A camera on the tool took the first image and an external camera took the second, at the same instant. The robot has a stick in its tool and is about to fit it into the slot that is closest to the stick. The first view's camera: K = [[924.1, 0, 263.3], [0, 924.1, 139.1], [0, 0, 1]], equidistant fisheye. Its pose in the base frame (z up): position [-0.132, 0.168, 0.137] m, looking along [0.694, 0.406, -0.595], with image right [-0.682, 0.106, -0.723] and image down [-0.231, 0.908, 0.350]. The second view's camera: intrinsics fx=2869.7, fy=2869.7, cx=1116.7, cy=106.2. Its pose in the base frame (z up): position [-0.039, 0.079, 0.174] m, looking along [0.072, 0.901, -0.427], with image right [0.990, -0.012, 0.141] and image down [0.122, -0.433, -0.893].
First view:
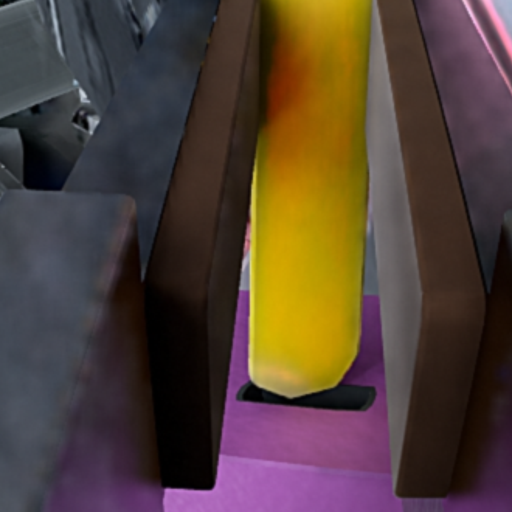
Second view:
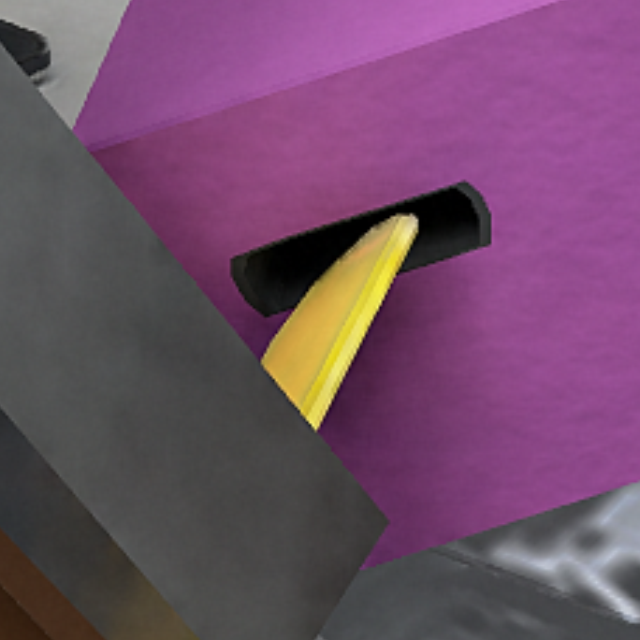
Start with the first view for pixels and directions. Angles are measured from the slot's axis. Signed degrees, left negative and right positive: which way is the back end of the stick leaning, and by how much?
+10.4°
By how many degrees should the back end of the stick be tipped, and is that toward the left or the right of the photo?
10.4°, toward the left.
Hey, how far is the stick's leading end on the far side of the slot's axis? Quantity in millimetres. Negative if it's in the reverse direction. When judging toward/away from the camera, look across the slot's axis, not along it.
0.0
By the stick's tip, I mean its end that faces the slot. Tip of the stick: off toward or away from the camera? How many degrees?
Away, 5.4°
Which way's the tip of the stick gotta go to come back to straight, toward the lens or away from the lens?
Toward
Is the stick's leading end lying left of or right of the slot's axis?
left
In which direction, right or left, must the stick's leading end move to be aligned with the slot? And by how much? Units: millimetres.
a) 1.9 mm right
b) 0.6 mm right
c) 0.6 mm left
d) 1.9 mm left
b
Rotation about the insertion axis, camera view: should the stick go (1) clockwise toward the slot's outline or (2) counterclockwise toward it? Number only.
1
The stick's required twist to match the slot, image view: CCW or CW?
CW
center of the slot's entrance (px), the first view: (305, 394)
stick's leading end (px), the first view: (300, 396)
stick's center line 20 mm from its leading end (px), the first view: (305, 244)
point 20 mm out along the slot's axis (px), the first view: (273, 237)
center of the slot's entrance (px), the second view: (363, 249)
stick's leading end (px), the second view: (369, 241)
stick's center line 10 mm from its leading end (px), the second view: (319, 332)
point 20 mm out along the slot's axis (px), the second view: (323, 424)
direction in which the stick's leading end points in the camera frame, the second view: [0.07, -0.50, 0.86]
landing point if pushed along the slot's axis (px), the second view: (369, 242)
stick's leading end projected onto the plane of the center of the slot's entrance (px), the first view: (300, 395)
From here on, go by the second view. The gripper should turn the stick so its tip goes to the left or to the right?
So the tip goes to the left.
